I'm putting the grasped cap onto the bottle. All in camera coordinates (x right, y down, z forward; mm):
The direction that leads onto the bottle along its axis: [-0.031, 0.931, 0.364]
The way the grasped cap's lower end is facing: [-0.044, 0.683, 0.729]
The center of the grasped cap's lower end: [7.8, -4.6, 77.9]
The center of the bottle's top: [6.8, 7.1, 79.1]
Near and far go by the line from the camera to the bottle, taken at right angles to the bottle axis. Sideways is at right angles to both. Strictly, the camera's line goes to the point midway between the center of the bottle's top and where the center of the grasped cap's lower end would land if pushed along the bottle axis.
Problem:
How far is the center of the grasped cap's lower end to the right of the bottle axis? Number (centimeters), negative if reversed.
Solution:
0.0

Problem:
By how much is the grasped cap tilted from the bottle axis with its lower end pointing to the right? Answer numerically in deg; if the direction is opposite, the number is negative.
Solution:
-4

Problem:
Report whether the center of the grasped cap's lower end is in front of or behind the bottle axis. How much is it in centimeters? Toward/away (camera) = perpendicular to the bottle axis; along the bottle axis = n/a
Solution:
behind, 0.3 cm

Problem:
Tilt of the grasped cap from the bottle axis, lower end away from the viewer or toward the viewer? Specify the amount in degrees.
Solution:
away, 25 deg
